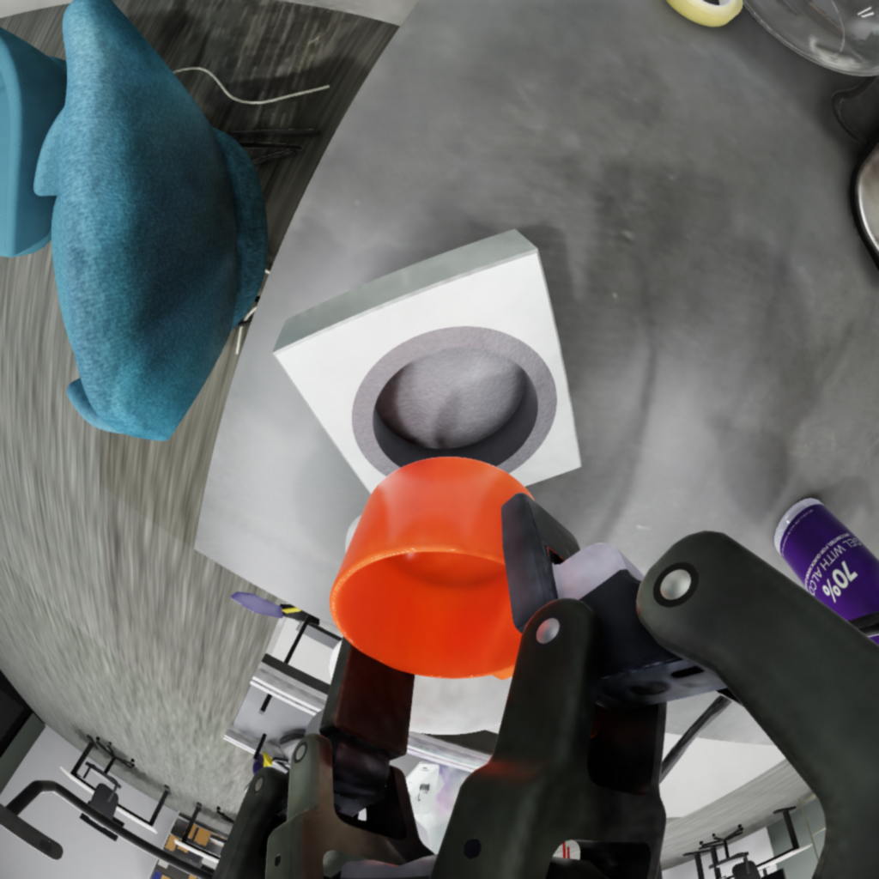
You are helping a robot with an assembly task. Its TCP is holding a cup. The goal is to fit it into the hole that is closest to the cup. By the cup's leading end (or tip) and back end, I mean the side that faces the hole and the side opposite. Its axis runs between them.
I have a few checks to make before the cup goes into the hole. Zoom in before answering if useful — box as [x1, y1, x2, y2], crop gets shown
[260, 320, 750, 810]
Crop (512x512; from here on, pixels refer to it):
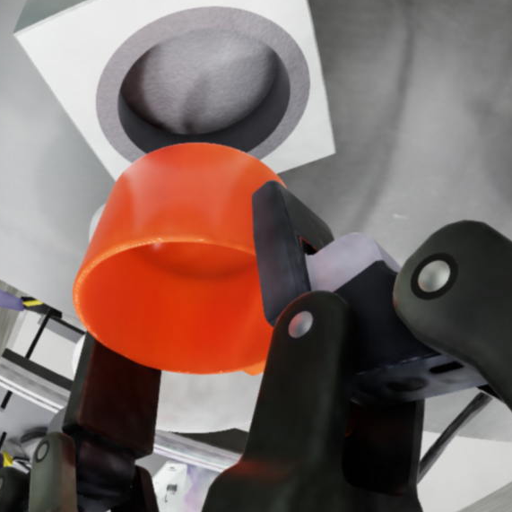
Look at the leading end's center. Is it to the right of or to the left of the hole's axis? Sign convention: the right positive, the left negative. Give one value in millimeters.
-8.0
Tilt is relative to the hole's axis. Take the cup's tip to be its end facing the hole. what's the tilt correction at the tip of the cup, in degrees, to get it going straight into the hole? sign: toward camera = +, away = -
+12°
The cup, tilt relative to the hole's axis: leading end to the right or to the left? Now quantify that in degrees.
Right, 9°
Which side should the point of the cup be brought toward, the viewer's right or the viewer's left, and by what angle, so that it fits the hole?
The viewer's left, 9°
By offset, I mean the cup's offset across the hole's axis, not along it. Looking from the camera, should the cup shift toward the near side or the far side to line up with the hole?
Near side
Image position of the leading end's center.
[200, 214]
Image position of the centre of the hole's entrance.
[205, 105]
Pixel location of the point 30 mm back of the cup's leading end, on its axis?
[193, 302]
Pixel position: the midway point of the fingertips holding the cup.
[202, 269]
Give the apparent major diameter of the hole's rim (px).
175 px
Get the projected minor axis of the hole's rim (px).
135 px
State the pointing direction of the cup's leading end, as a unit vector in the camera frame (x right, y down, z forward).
[0.08, -0.51, 0.86]
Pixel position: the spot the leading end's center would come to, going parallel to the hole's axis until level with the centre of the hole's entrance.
[185, 128]
